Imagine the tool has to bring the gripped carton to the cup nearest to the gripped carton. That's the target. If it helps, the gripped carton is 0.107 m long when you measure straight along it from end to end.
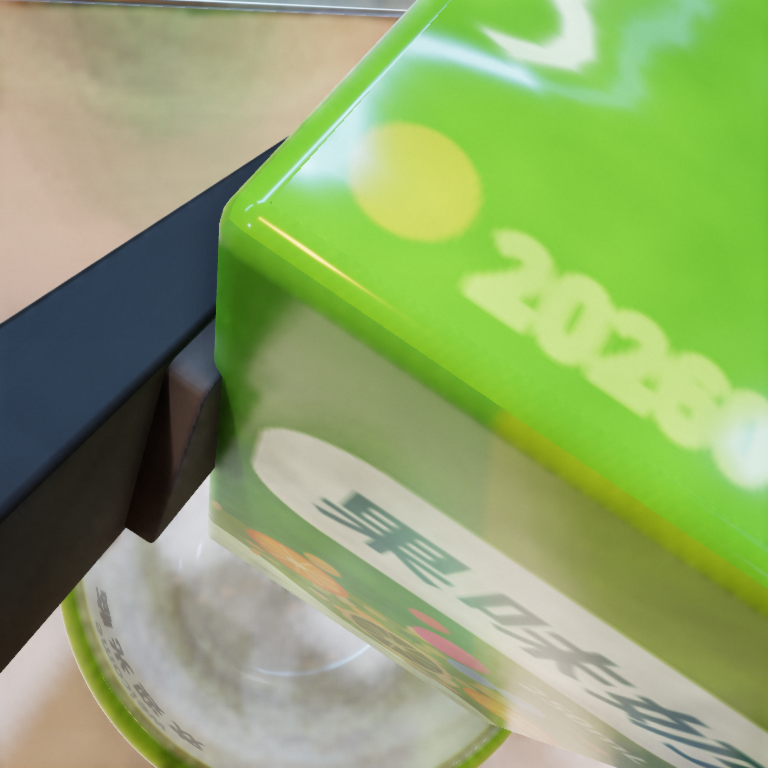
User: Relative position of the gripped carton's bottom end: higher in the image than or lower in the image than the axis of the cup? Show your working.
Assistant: Lower end at (400, 536), cup at (340, 515)
Gap along the axis ≈ 8.7 mm
Pushed straight in, it lands at (389, 546)
Its miss has a component of 27.5 px down in the image
Scale that way ≈ 4.6 px/mm
Offset = 27.5 / 4.6 = 6.0 mm
Answer: Lower

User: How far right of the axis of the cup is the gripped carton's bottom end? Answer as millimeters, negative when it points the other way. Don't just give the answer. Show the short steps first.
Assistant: Lower end at (400, 536), cup at (340, 515)
Gap along the axis ≈ 8.7 mm
Pushed straight in, it lands at (389, 546)
Its miss has a component of 49.6 px right
Scale that way ≈ 4.55 px/mm
Offset = 49.6 / 4.55 = 10.9 mm
Answer: 10.9

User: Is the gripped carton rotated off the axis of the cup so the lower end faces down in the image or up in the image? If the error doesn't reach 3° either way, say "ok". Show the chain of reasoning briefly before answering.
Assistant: Lower end at (400, 536)
50 mm back along its center line: (502, 490)
If it were straight, that would be at (502, 440)
The difference has a component of 49.3 px down in the image
At about 6.94 px/mm, that's 49.3 / 6.94 = 7.1 mm
Its tail end leans asin(7.1 / 50) = 8° that way, so its lower end points up in the image
Answer: Up

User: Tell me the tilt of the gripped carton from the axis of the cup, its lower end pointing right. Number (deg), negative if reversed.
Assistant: 1

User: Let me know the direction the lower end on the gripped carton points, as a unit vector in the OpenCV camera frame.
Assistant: [-0.25, 0.33, 0.91]

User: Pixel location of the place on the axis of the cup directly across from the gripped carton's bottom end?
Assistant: (348, 503)
